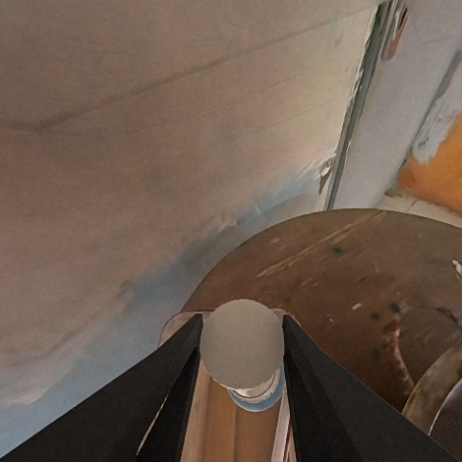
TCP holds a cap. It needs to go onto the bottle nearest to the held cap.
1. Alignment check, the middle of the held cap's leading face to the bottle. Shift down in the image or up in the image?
down

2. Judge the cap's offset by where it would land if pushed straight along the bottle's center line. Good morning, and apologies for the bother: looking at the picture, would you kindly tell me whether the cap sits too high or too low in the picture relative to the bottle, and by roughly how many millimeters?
Too high, by 6.6 mm

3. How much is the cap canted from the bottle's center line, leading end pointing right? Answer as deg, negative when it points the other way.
-7
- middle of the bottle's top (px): (250, 367)
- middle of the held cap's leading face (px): (242, 345)
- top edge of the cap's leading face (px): (243, 307)
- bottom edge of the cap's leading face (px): (241, 391)
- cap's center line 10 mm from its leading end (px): (242, 340)
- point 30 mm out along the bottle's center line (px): (244, 361)
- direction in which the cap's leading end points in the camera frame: [-0.03, 0.57, 0.82]

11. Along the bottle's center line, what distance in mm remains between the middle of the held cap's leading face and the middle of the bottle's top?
Can't tell exactly when looking along the axis: about 26 to 43 mm. A look from the side would help.
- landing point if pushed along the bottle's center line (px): (250, 356)
